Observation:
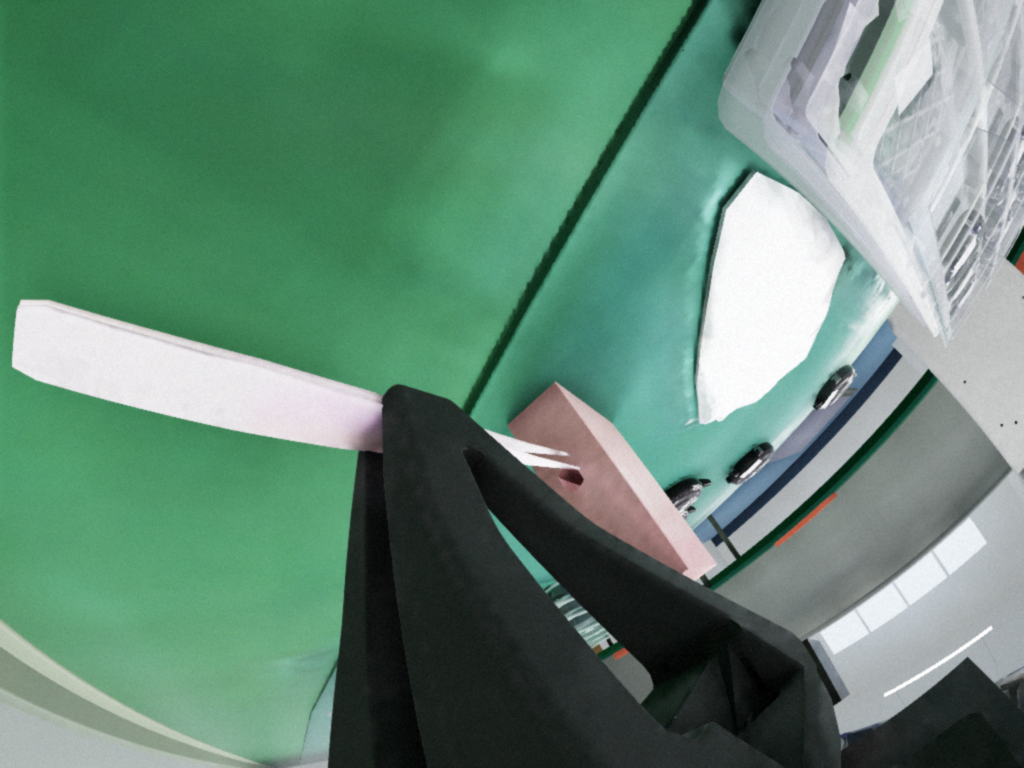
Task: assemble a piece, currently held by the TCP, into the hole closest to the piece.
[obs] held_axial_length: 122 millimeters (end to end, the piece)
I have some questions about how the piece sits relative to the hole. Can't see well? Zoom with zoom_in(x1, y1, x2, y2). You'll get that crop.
zoom_in(530, 410, 640, 520)
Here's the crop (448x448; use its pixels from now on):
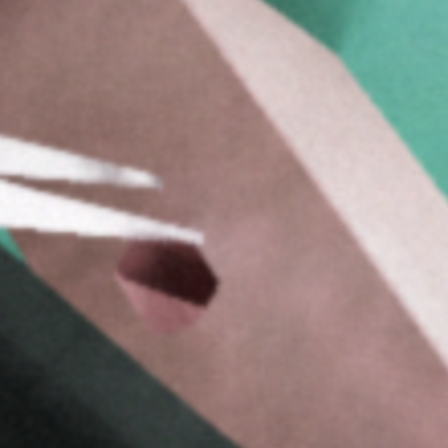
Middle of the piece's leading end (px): (178, 210)
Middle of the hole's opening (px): (166, 278)
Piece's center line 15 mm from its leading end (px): (60, 190)
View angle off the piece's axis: 29°
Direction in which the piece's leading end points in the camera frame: [0.59, 0.22, 0.78]
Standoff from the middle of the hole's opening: 1.0 mm
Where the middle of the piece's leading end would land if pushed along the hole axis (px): (185, 212)
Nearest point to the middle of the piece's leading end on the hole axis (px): (159, 276)

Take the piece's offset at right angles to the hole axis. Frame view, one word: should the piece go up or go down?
down

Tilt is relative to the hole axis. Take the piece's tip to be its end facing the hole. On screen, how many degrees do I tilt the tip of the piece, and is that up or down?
7°, down
